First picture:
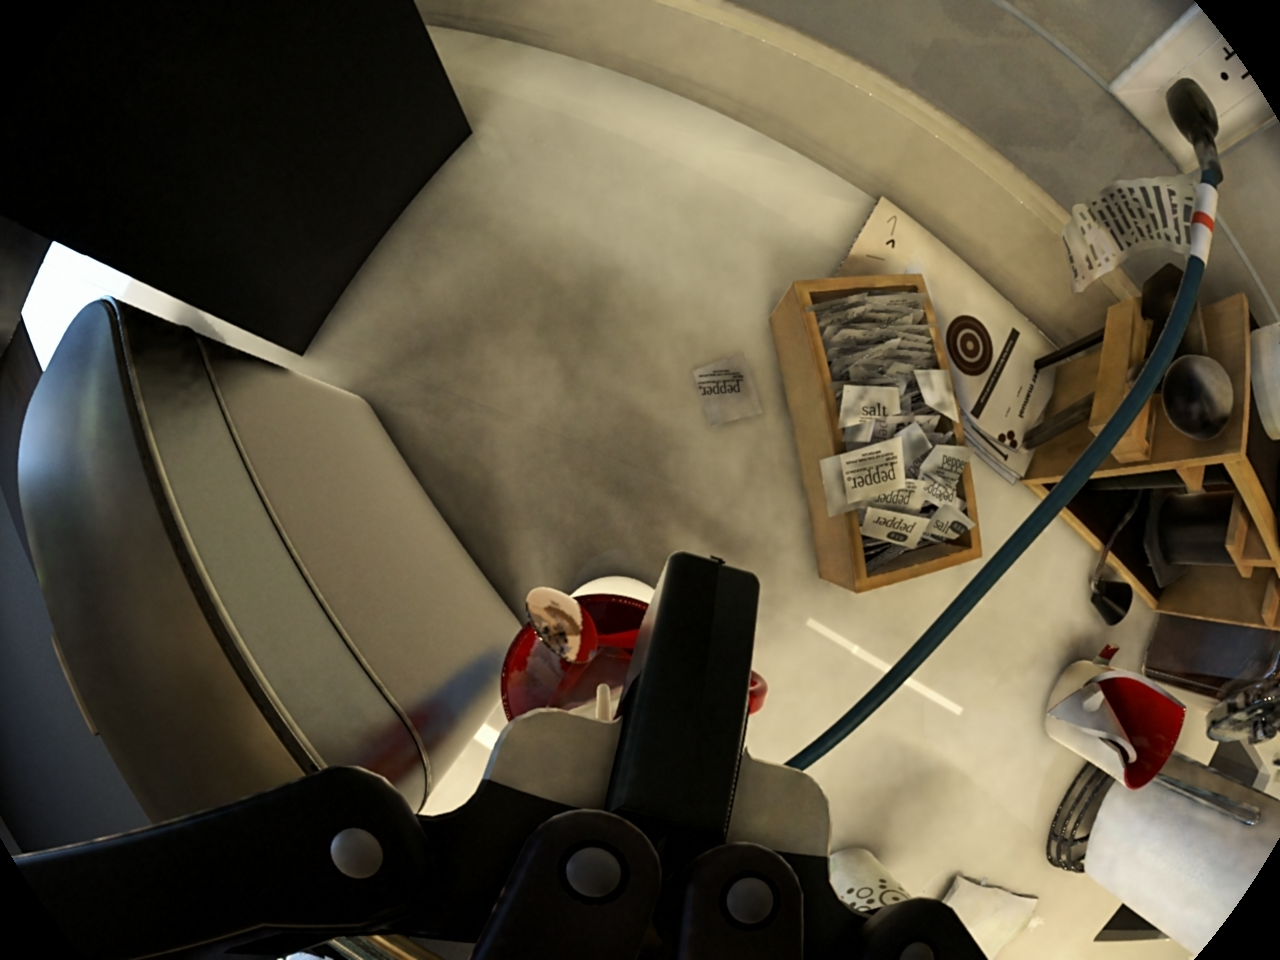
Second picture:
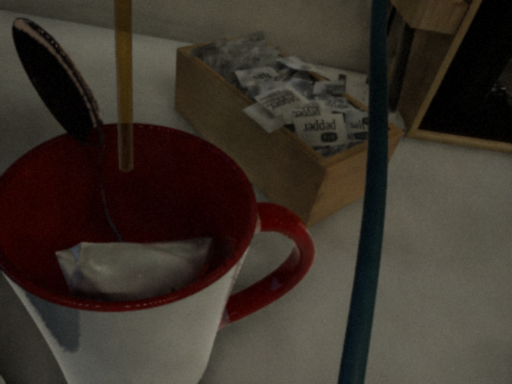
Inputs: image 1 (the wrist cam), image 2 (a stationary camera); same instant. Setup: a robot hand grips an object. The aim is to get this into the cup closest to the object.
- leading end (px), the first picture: [603, 688]
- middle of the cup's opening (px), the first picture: [604, 696]
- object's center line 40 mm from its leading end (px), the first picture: [603, 713]
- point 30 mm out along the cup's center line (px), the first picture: [598, 725]
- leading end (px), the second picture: [126, 168]
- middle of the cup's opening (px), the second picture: [132, 195]
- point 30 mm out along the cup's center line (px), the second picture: [128, 124]
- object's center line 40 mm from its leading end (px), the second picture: [123, 53]
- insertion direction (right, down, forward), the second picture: [-0.16, 0.72, 0.68]
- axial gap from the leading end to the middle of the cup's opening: 0.007 m
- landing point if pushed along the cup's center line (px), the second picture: [127, 183]
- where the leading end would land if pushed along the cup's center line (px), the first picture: [604, 683]
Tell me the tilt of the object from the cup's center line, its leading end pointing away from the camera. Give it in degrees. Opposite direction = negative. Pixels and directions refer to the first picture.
9
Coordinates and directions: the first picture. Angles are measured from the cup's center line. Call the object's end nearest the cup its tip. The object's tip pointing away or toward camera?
away
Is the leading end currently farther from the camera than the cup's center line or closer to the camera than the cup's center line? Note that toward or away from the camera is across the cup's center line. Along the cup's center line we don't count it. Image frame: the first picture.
closer
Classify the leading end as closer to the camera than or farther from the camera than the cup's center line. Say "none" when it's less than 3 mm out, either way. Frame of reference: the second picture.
farther
